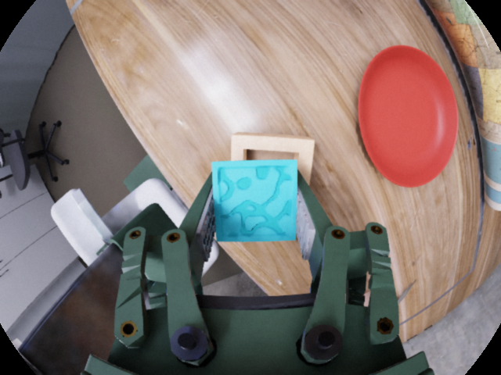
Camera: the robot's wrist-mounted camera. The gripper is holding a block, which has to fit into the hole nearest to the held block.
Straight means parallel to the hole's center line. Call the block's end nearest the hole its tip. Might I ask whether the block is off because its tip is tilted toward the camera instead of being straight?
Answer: No

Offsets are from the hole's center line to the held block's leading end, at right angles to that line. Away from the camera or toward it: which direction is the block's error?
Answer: Away from the camera.

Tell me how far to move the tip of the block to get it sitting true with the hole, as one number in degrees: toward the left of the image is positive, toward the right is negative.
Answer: -3°

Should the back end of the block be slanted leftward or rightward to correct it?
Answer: It should be slanted leftward.

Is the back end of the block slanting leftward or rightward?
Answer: It slants rightward.

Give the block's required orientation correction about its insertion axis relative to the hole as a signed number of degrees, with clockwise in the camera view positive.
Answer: 4°

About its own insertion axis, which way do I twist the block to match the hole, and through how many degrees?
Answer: Clockwise, through 4 degrees.

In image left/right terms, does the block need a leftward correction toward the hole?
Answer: No

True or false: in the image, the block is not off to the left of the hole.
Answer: False
